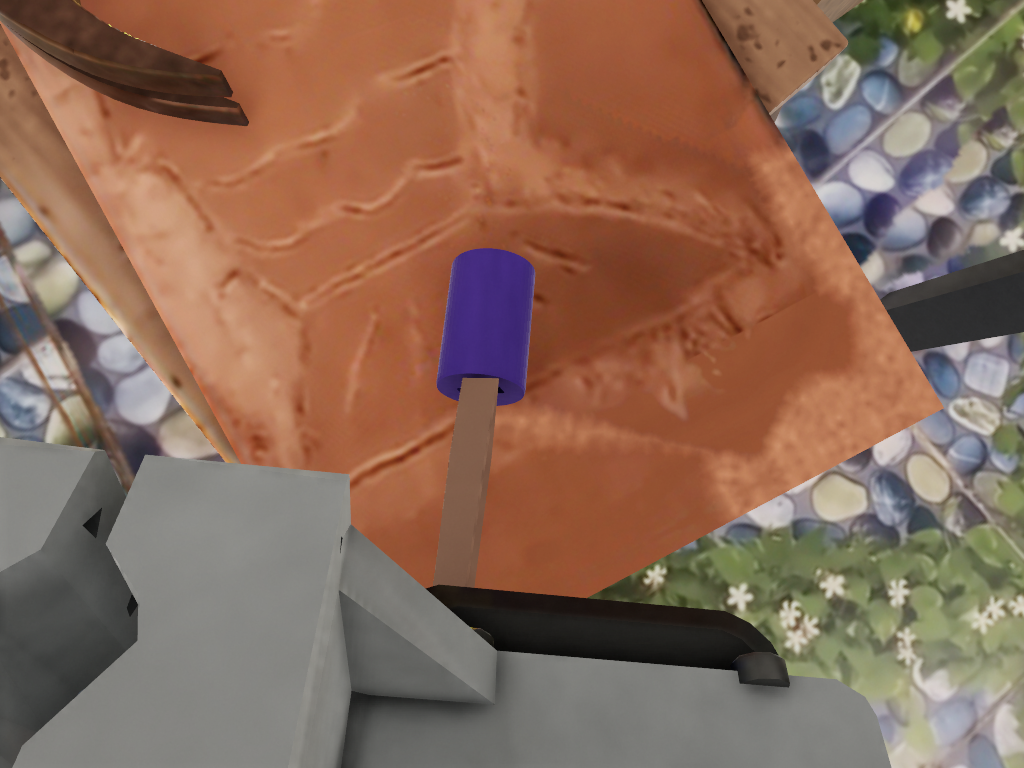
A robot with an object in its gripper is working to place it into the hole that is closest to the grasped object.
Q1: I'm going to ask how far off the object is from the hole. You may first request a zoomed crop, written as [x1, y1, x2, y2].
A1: [400, 340, 650, 590]
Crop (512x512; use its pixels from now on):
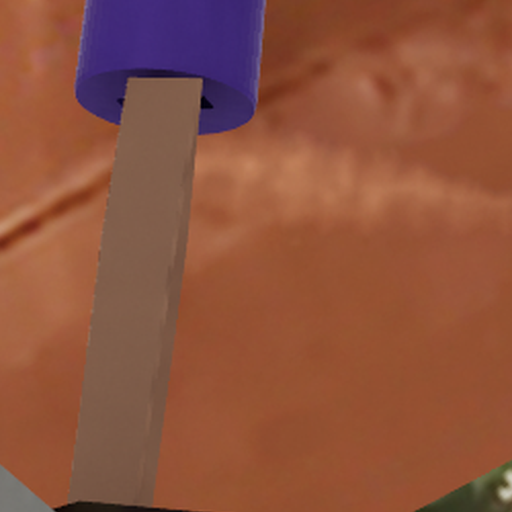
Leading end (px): (164, 78)
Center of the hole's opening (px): (164, 103)
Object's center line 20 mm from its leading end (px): (136, 293)
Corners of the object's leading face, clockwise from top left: (125, 77), (200, 77), (204, 80), (130, 79)
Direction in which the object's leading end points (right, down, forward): [0.12, -0.97, 0.20]
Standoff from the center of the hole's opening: 0.7 mm
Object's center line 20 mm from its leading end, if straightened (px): (141, 288)
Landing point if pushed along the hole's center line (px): (165, 71)
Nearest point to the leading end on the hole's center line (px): (164, 110)

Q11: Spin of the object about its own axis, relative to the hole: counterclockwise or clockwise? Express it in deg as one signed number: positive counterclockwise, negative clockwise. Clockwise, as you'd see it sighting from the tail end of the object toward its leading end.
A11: +6

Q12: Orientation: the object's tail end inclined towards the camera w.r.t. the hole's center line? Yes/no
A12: No

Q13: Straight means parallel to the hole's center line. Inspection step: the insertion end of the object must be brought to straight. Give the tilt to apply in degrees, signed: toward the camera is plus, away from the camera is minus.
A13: -10°

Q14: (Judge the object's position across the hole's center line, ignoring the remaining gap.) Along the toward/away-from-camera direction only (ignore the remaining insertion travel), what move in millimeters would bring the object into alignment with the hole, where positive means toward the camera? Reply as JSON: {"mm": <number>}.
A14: {"mm": -8.3}

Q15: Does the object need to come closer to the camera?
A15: No.

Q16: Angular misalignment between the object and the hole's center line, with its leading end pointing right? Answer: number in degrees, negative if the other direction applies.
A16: +1
